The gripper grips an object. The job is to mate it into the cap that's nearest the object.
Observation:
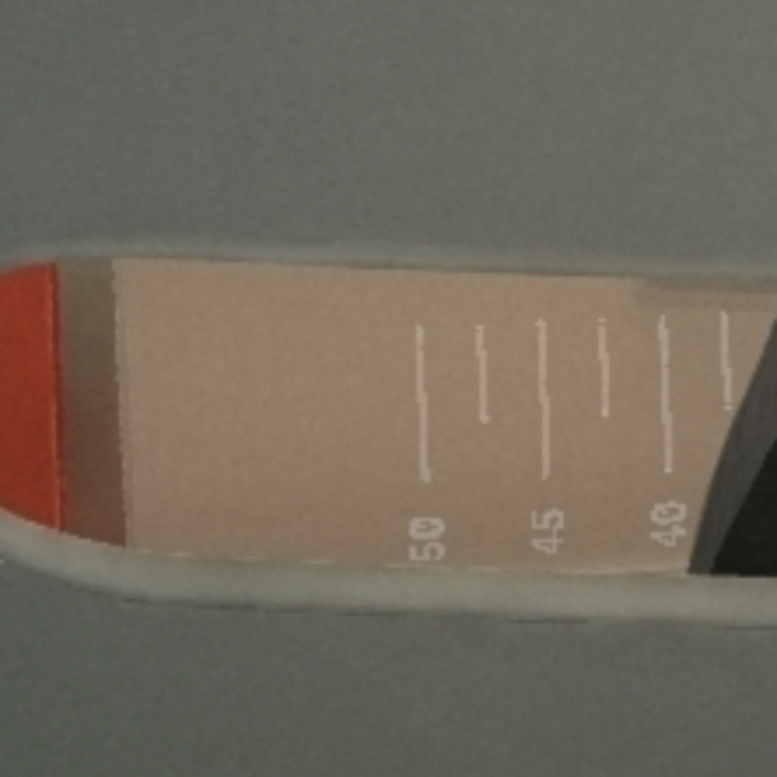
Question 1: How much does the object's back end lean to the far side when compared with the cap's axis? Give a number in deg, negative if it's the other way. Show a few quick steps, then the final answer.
If it were straight, the object would be seen about 90° from end-on
It's seen about 89° from end-on
Its back end leans 90 - 89 = 1° to the near side, so its leading end points to the far side
So: -1
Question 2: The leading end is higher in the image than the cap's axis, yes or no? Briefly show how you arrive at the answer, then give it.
Leading end at (124,401), cap at (56,360)
Gap along the axis ≈ 4.6 mm
Pushed straight in, it lands at (58,404)
Its miss has a component of 44.0 px toward the bottom of the picture
Scale that way ≈ 14.41 px/mm
Offset = 44.0 / 14.41 = 3.1 mm
So: No
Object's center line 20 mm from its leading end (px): (412,386)
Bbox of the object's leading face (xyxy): [113, 187, 136, 615]
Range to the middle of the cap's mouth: 33.3 cm
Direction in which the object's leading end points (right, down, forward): [-0.99, 0.05, -0.10]
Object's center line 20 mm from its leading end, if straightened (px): (412,390)
